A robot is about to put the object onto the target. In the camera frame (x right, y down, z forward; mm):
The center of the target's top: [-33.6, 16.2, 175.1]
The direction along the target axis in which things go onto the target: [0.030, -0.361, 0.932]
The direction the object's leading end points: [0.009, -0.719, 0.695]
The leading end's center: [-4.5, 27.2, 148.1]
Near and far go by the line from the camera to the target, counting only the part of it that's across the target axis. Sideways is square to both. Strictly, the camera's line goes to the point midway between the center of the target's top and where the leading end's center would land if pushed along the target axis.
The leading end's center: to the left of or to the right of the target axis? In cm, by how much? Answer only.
Right, 2.9 cm

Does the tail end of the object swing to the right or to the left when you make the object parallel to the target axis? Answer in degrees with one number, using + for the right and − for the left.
-8

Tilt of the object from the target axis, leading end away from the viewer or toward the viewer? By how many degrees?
Toward, 24°
